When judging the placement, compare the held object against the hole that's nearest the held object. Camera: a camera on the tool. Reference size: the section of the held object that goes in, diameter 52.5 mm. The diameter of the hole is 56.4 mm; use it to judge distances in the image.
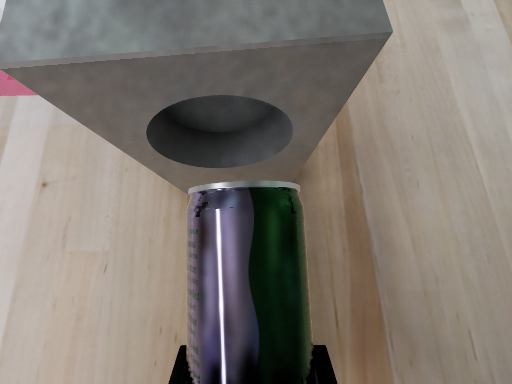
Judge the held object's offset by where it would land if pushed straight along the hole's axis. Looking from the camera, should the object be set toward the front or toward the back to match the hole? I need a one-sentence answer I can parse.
It should be set toward the front.

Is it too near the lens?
No

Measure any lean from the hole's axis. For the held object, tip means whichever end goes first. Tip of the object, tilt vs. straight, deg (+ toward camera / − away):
7°

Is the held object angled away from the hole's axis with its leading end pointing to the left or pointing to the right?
right

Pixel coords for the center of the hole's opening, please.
x=224, y=143

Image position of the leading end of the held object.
x=245, y=189

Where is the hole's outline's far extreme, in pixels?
x=228, y=167

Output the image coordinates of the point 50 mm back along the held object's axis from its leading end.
x=249, y=301

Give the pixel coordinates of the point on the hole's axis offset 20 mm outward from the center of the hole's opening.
x=228, y=190

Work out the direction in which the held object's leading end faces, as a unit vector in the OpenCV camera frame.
[-0.04, -0.99, 0.11]

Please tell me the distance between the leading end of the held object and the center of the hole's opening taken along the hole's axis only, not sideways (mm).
16.4 mm

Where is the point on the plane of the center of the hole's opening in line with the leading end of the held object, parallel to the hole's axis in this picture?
x=241, y=157

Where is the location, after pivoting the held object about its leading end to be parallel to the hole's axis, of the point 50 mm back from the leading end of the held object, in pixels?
x=256, y=306

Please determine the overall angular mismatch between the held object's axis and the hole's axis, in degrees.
8°
